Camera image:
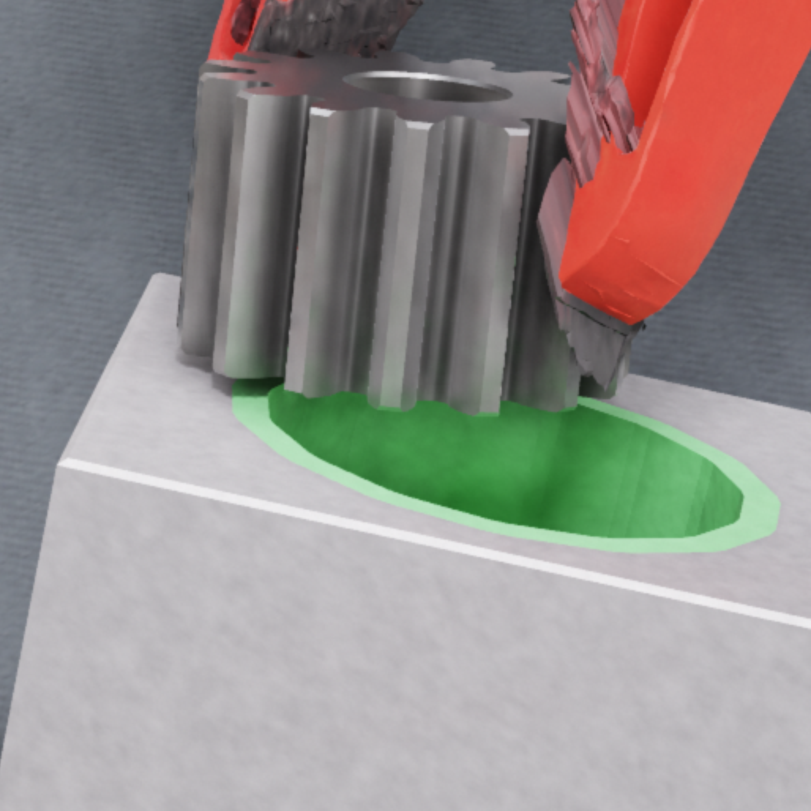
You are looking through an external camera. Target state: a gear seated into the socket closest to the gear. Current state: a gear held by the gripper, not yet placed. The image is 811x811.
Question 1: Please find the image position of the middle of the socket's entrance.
(505, 449)
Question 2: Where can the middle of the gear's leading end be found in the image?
(400, 358)
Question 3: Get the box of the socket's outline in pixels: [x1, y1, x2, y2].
[268, 368, 744, 538]
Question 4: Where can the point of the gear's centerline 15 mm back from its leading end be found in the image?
(416, 200)
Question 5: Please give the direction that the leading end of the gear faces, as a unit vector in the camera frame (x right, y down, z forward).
[-0.09, 0.96, 0.25]
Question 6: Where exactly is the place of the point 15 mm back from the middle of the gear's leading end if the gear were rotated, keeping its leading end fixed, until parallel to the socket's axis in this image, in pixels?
(433, 204)
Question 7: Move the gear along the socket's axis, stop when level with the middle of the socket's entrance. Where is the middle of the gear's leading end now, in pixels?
(393, 390)
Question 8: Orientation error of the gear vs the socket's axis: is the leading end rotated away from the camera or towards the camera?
towards
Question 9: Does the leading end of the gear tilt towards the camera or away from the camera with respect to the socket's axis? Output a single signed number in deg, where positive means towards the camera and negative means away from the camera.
2
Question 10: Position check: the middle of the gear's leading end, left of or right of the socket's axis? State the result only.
left
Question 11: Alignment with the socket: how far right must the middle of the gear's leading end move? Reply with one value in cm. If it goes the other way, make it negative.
1.12
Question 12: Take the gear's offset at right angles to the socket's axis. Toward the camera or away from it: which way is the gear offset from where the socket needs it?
Away
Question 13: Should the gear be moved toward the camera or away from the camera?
toward the camera
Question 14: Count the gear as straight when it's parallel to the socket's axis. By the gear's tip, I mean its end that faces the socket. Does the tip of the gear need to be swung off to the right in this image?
No.
